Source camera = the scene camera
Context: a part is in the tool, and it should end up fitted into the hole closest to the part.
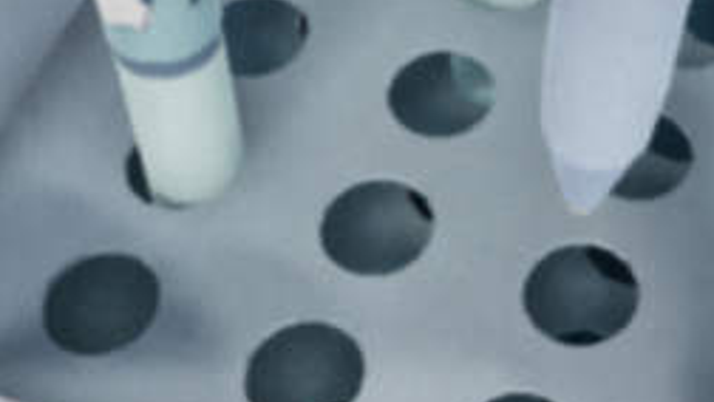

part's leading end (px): (580, 204)
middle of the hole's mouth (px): (580, 292)
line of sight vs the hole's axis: 26.1 degrees
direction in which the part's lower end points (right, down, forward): [-0.11, 0.56, 0.82]
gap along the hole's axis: 17.9 mm
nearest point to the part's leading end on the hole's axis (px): (575, 204)
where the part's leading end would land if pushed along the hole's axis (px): (585, 292)
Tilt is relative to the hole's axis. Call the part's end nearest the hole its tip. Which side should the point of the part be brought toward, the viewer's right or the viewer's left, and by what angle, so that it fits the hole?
The viewer's right, 7.0°
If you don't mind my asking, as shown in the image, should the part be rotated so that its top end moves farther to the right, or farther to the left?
Its top end should move 7.0° farther to the left.
